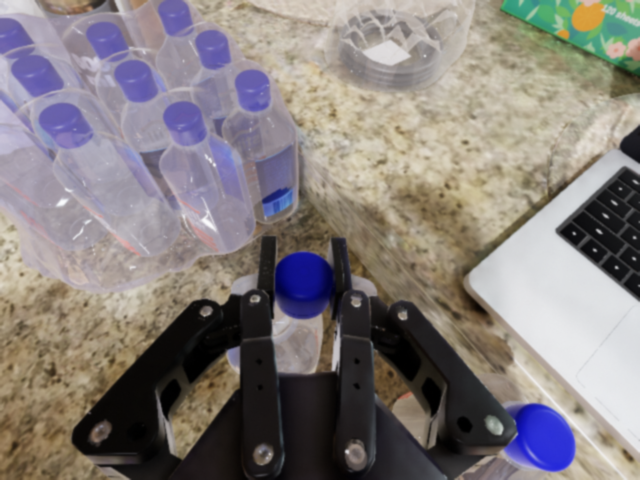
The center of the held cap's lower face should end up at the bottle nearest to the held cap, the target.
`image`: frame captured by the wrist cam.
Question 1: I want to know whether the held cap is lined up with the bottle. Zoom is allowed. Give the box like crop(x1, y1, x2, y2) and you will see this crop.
crop(230, 210, 430, 410)
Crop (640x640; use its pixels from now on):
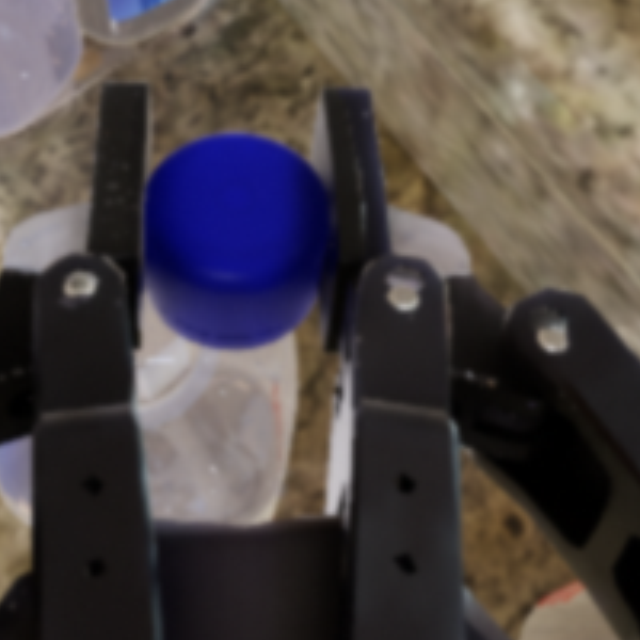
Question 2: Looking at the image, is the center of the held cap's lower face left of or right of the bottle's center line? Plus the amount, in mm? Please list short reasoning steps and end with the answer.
Leading end at [232, 270], bottle at [123, 311]
Gap along the axis ≈ 12.7 mm
Pushed straight on, it lands at [232, 293]
Its miss has a component of 110.5 px right
Scale that way ≈ 5.81 px/mm
Offset = 110.5 / 5.81 = 19.0 mm
=> right, 19.0 mm
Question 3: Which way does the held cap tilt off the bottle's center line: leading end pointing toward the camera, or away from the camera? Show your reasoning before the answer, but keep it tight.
If it were straight, the held cap would be seen about 18° from end-on
It's seen about 32° from end-on
Its upper end leans 32 - 18 = 14° away from the camera, so its leading end points toward the camera
=> toward
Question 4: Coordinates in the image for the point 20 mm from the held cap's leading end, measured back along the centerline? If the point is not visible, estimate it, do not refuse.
[236, 199]
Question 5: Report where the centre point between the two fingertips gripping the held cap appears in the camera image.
[232, 130]
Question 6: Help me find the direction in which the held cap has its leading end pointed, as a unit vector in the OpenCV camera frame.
[-0.07, 0.66, 0.75]
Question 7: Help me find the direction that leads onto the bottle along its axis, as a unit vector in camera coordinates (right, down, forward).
[-0.05, 0.46, 0.88]
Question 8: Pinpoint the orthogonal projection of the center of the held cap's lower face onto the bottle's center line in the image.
[116, 288]
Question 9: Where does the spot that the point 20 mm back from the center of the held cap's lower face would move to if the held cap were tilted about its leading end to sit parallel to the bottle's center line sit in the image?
[233, 227]
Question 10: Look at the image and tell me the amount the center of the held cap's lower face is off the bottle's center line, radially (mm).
19.0 mm
